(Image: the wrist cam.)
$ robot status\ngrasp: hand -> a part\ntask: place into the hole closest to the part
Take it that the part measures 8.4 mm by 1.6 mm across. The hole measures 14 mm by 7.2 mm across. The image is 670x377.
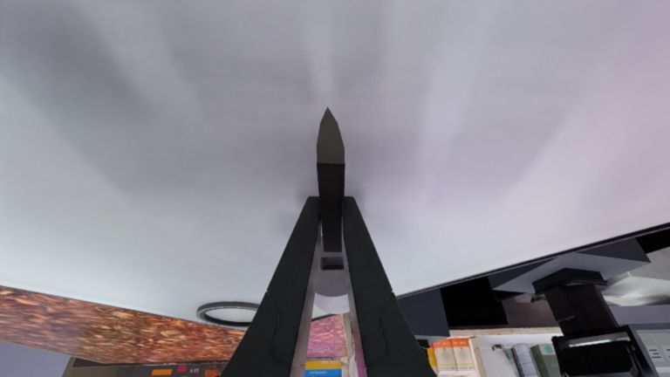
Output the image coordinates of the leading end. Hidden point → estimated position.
(332, 250)
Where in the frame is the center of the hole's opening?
(333, 263)
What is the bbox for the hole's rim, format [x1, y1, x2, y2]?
[320, 256, 347, 270]
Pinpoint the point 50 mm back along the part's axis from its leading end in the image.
(331, 183)
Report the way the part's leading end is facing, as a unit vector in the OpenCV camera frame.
[0.00, 0.59, 0.81]
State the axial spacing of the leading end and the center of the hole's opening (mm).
23.9 mm
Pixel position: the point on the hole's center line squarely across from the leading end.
(329, 242)
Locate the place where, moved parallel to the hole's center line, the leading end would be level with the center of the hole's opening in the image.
(336, 271)
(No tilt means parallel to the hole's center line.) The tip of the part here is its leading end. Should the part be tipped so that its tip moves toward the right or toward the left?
Its tip should move toward the right.
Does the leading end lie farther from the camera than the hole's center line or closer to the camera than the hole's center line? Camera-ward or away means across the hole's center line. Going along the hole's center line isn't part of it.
closer
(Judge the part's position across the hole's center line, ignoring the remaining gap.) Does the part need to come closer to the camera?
No.
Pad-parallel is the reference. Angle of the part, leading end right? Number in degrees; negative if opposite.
0
